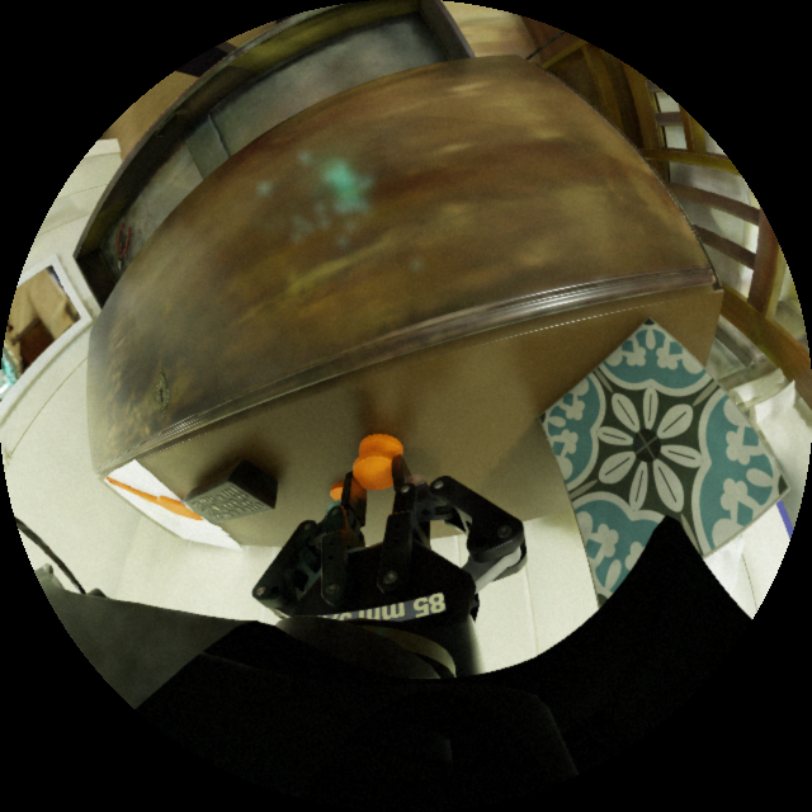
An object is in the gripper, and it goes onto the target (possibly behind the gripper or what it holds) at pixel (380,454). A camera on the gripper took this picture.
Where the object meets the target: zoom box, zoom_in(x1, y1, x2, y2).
zoom_in(300, 380, 430, 510)
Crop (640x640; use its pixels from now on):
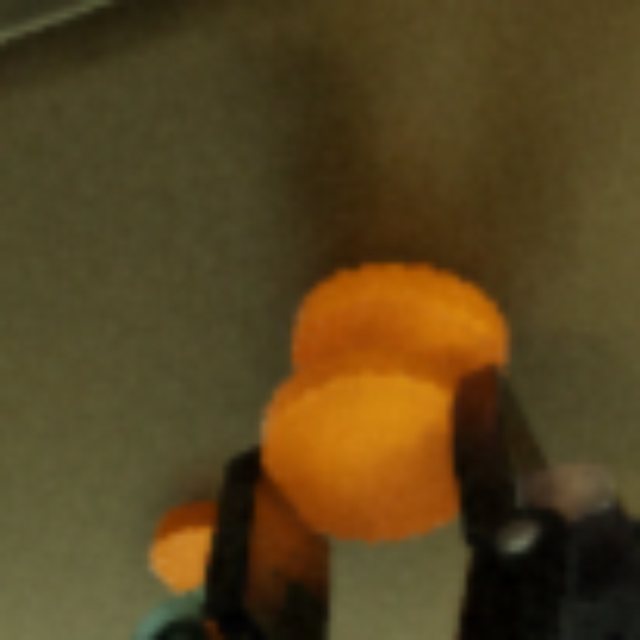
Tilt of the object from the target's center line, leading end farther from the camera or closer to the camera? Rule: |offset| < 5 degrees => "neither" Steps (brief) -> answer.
If it were straight, the object would be seen about 56° from end-on
It's seen about 42° from end-on
Its rear end leans 56 - 42 = 14° closer to the camera, so its leading end points farther from the camera
Final answer: Farther
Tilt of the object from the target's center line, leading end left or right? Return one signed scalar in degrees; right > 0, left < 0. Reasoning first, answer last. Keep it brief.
Leading end at [374, 432]
10 mm back along its center line: [377, 481]
If it were straight, that would be at [369, 492]
The difference has a component of 7.3 px right
At about 7.26 px/mm, that's 7.3 / 7.26 = 1.0 mm
Its rear end leans asin(1.0 / 10) = 6° that way, so its leading end points left
Final answer: -6
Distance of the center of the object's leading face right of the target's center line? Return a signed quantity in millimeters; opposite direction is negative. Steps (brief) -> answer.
Leading end at [374, 432], target at [398, 367]
Gap along the axis ≈ 12.3 mm
Pushed straight on, it lands at [381, 364]
Its miss has a component of 16.8 px left
Scale that way ≈ 6.73 px/mm
Offset = 16.8 / 6.73 = 2.5 mm
Final answer: -2.5
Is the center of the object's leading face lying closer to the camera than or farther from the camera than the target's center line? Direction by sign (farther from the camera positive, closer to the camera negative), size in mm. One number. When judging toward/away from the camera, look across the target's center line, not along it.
-0.4
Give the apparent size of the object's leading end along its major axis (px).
223 px
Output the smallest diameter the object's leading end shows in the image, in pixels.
166 px
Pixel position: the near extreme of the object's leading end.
[379, 344]
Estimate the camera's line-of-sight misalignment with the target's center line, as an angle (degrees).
53 degrees
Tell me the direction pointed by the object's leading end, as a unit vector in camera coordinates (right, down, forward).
[-0.12, -0.49, 0.86]
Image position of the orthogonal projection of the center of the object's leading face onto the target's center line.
[392, 436]
